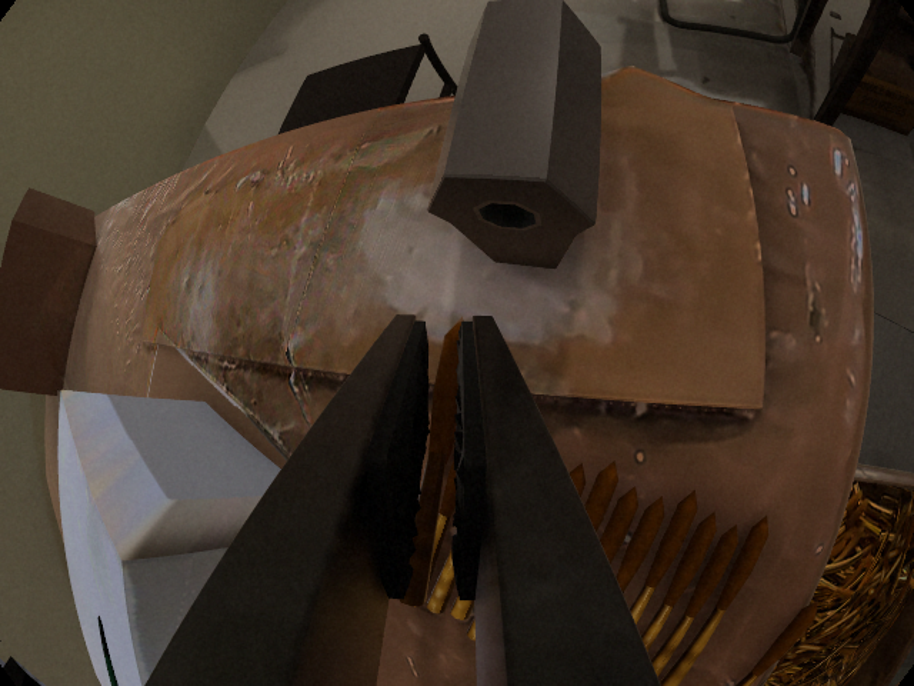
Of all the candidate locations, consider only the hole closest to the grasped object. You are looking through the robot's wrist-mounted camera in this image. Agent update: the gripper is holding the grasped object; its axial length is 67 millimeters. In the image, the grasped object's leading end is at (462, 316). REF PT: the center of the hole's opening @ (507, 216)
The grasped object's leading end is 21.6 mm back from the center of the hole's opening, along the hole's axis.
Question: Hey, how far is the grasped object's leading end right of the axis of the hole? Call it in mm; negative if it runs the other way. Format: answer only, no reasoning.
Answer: -5.9

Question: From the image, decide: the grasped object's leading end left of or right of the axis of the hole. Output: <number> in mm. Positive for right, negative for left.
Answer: -5.9

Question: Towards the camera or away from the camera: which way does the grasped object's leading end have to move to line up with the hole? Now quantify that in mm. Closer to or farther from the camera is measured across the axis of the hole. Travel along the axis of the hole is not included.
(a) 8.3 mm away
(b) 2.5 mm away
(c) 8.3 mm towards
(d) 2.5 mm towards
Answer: c

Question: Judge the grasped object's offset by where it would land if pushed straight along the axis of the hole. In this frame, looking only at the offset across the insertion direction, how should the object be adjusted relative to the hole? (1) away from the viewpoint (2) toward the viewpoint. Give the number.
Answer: 2

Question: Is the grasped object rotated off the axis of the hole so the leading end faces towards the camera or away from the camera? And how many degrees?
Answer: Away, 4 degrees
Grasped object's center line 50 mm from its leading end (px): (422, 536)
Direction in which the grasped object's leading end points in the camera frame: [0.17, -0.97, 0.14]
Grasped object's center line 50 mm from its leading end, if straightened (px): (422, 531)
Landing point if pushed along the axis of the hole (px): (478, 225)
